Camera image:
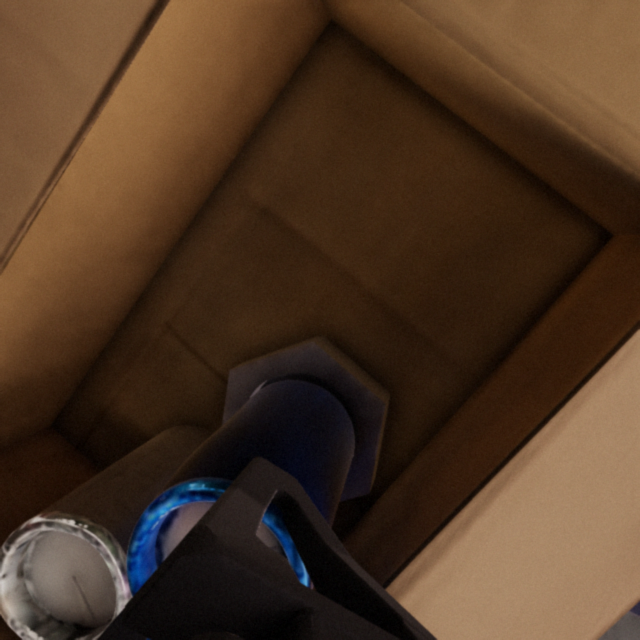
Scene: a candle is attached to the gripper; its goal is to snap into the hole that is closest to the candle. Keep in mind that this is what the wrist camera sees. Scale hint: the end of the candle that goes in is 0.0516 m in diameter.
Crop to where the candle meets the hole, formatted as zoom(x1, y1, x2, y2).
zoom(190, 320, 410, 540)
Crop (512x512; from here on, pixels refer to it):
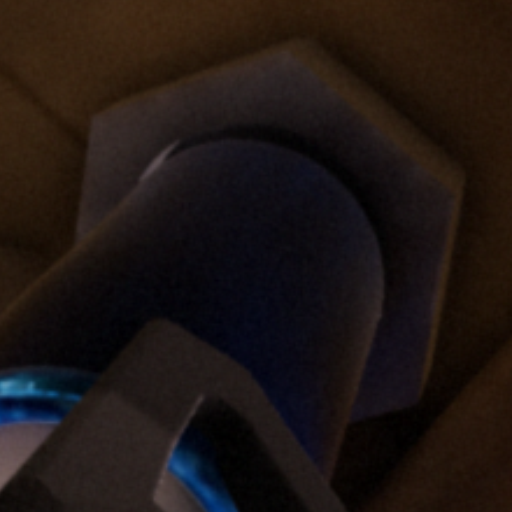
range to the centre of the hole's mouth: 28.3 cm
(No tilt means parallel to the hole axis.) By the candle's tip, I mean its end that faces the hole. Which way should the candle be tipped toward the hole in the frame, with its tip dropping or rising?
dropping
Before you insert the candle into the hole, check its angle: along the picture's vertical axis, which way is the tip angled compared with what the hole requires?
Up
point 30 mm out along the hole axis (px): (207, 311)
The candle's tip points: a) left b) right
a
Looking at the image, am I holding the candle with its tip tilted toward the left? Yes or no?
Yes
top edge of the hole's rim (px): (251, 122)
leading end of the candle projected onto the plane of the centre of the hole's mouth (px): (257, 258)
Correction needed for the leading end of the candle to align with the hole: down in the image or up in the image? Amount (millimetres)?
0 mm
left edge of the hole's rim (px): (119, 250)
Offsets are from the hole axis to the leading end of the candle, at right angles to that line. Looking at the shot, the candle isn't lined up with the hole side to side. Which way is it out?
Right
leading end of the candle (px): (247, 270)
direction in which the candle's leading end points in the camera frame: [0.16, -0.17, 0.97]
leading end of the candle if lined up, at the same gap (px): (241, 271)
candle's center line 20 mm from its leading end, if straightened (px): (217, 305)
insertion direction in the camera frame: [0.22, -0.13, 0.97]
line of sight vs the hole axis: 23°
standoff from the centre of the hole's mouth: 8 mm
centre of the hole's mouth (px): (251, 259)
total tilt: 4°
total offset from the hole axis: 1 mm
